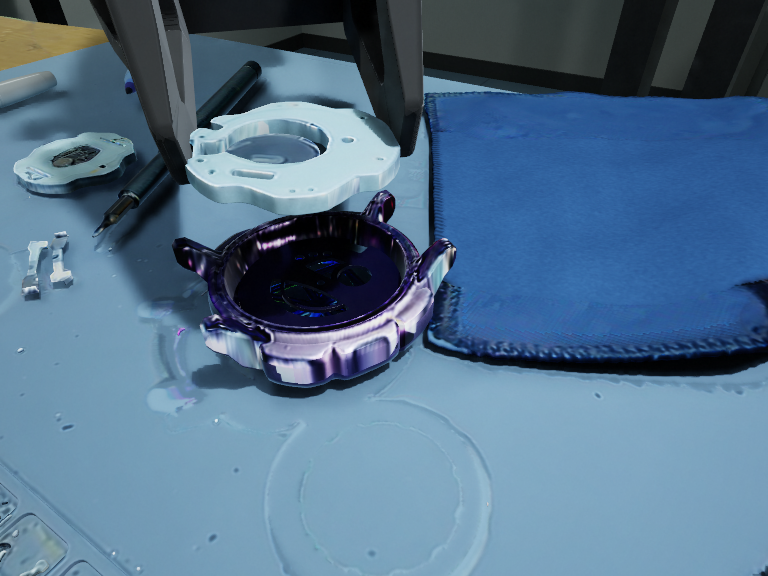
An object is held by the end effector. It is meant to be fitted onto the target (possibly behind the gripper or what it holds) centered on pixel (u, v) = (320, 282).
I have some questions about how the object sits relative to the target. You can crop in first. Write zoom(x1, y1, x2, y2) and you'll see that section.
zoom(110, 60, 460, 410)
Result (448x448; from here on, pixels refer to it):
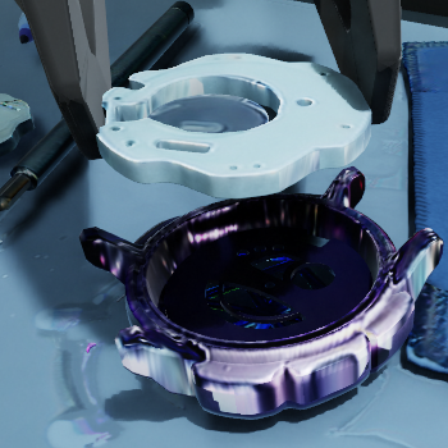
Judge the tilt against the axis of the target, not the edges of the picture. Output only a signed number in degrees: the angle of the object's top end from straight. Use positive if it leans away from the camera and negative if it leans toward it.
-1.9
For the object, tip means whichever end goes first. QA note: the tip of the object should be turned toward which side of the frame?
Right
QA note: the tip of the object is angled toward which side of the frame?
Left
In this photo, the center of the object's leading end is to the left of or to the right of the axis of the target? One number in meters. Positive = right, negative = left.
-0.0022
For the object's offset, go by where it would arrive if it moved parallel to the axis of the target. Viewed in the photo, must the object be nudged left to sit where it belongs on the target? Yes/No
No
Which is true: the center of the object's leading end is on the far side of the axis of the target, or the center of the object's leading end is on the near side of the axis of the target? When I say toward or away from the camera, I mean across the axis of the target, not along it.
Near side
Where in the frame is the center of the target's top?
(269,284)
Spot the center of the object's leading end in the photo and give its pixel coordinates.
(237,125)
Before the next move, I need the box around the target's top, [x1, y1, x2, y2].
[163, 227, 373, 358]
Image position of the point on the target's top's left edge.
(163,297)
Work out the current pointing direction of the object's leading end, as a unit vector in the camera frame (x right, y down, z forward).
[-0.03, 0.75, 0.66]
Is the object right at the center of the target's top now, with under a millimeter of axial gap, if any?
No
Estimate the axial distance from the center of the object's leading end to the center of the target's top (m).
0.0326 m
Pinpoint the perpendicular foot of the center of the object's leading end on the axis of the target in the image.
(251,118)
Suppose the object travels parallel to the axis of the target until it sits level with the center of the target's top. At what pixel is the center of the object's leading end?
(258,293)
